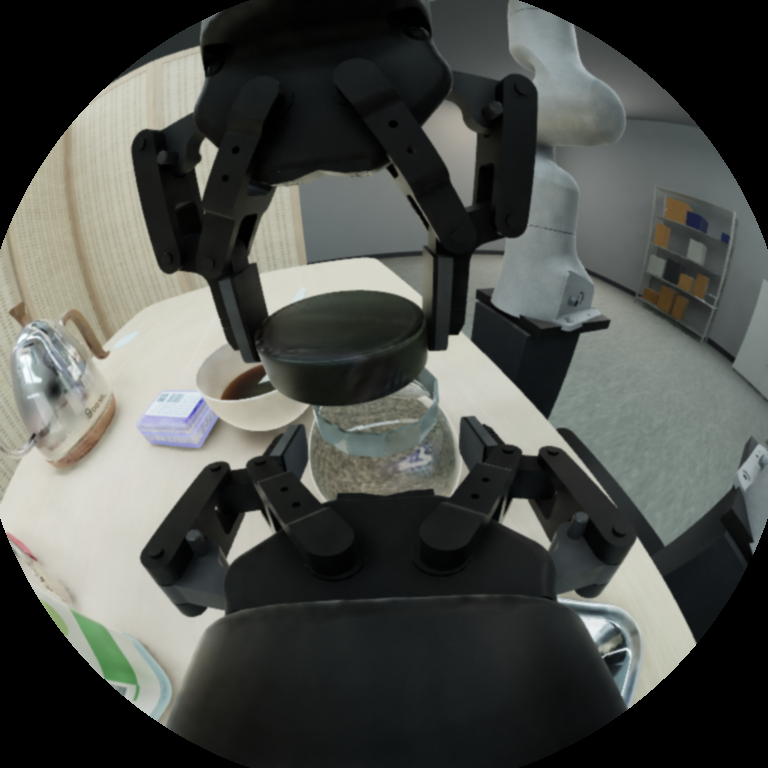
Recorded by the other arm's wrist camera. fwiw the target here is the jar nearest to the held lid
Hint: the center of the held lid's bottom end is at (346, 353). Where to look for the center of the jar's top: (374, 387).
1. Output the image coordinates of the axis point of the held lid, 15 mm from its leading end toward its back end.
(342, 320)
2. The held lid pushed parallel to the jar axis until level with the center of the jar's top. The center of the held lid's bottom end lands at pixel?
(351, 392)
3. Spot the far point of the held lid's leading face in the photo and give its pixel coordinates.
(345, 321)
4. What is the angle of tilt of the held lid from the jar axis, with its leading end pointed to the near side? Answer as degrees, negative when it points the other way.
0
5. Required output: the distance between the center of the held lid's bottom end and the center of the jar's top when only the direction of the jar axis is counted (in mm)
20.8 mm
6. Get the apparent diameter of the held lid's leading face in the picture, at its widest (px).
161 px
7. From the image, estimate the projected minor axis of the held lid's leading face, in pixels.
85 px
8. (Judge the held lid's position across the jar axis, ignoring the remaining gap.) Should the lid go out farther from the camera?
Yes
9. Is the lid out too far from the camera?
No
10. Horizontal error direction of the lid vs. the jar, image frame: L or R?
L
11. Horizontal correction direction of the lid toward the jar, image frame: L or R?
R
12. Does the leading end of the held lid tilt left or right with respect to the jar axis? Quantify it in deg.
0°
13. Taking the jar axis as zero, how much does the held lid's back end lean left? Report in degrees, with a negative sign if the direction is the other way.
0
